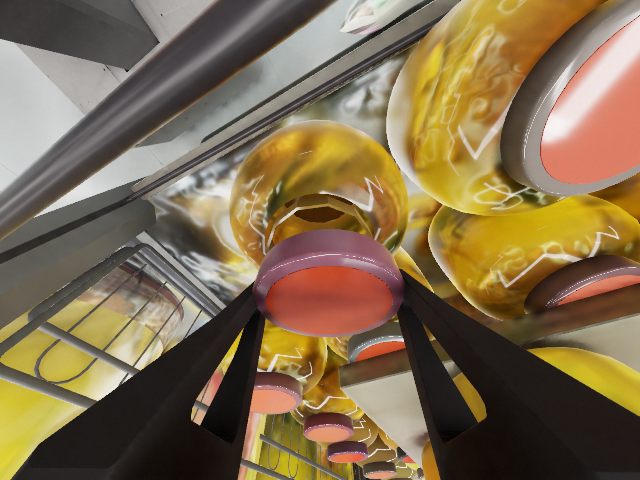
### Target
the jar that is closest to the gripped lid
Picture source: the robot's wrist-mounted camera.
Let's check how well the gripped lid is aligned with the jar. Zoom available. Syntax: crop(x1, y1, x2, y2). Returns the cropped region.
crop(200, 160, 410, 370)
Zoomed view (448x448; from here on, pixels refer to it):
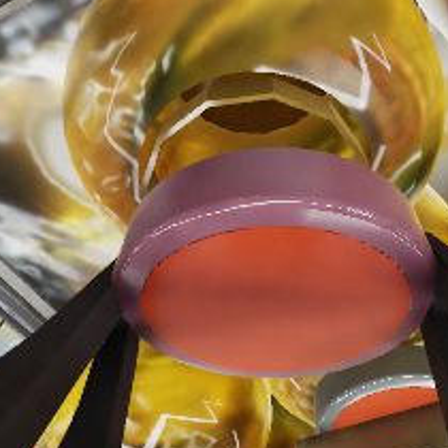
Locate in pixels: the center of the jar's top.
[257, 200]
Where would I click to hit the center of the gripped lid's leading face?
[273, 259]
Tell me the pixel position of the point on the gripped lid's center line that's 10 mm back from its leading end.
[274, 294]
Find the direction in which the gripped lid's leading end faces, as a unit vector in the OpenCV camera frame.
[0.00, -0.66, 0.75]
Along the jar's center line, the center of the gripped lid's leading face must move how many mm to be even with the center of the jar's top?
15 mm
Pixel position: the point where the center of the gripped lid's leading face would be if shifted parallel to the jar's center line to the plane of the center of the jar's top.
[270, 221]
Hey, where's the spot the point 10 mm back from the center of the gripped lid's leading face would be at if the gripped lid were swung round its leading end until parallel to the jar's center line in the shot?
[275, 290]
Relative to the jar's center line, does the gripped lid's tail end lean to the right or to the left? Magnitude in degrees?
1.2 degrees left
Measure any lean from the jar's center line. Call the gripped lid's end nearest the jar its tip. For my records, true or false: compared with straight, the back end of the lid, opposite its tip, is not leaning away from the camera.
False
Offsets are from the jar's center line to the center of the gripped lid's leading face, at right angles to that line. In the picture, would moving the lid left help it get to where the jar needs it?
Yes
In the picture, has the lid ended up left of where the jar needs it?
No
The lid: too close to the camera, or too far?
Too far
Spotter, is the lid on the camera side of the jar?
No
